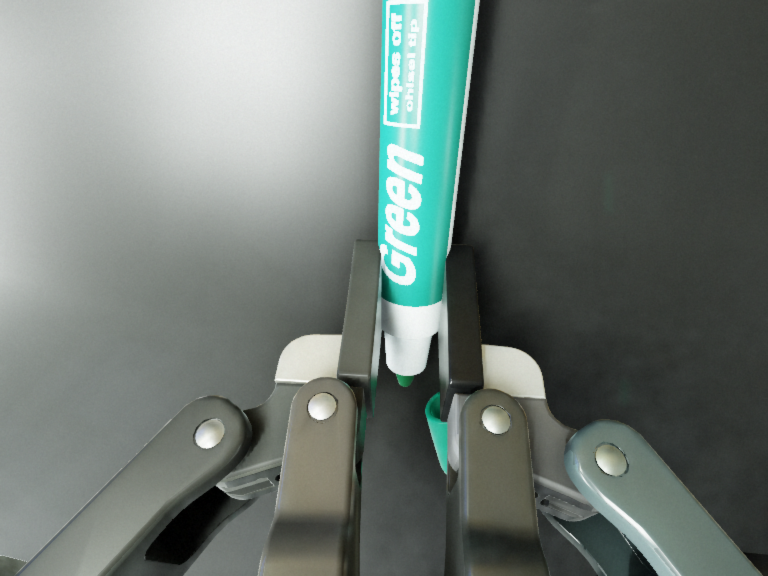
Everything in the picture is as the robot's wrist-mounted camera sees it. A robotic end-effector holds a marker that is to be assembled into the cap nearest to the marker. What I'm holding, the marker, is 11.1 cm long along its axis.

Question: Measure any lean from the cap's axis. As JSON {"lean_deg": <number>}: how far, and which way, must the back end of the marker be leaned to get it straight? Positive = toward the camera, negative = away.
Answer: {"lean_deg": -9}
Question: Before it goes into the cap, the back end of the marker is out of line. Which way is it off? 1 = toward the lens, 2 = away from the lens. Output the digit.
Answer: 1
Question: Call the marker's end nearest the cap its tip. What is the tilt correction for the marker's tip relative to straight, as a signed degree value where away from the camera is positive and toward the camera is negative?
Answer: -9°
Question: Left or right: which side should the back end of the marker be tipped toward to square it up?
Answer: Left
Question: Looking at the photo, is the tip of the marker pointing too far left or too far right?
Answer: It's pointing too far left.
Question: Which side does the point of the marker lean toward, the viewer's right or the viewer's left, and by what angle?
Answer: The viewer's left, 22°
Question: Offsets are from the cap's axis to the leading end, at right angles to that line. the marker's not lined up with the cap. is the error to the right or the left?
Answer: to the left
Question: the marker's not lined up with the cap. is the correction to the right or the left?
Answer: to the right
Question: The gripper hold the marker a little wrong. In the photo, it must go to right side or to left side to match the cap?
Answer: Right side
